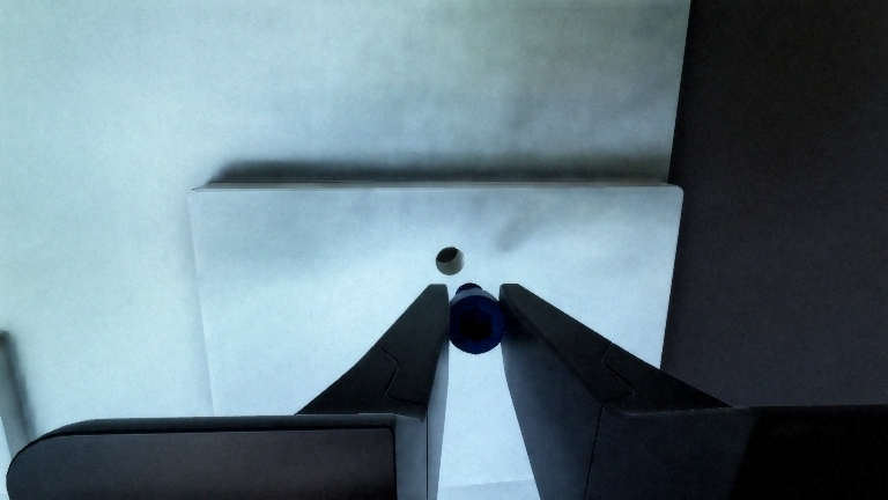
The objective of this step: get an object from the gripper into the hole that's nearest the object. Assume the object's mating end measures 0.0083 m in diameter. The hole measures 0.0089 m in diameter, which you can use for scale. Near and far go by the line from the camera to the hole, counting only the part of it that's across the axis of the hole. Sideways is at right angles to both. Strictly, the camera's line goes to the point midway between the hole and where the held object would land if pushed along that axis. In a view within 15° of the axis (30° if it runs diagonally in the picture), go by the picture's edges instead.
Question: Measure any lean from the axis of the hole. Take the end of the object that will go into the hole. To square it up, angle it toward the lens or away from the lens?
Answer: Toward the lens
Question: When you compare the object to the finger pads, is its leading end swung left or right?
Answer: Right
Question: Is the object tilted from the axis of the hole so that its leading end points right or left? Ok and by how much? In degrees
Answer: Right, 3 degrees
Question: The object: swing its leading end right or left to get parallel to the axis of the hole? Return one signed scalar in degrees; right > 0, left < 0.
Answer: -3
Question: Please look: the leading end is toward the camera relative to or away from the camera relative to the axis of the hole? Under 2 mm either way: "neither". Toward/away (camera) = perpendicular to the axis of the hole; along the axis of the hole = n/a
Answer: Away
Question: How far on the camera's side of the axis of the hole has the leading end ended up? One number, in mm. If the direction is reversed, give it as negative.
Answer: -5.0
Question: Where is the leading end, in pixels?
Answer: (469, 297)
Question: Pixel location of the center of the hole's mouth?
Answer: (450, 261)
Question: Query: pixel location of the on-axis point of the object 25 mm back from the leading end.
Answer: (475, 321)
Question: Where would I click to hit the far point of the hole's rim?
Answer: (456, 273)
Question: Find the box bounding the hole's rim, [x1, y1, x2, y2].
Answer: [436, 247, 464, 275]
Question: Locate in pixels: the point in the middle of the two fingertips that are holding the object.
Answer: (467, 305)
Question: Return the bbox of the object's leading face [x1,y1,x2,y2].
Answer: [454, 282, 485, 312]
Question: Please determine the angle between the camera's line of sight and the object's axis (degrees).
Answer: 12 degrees
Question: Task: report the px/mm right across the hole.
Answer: 3.2
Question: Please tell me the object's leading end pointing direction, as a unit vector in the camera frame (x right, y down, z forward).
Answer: [0.01, -0.11, 0.99]
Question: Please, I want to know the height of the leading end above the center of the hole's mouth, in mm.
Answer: 20.7 mm
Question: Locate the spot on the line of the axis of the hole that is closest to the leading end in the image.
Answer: (461, 282)
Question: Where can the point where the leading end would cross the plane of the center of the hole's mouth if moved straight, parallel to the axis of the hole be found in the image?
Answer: (458, 274)
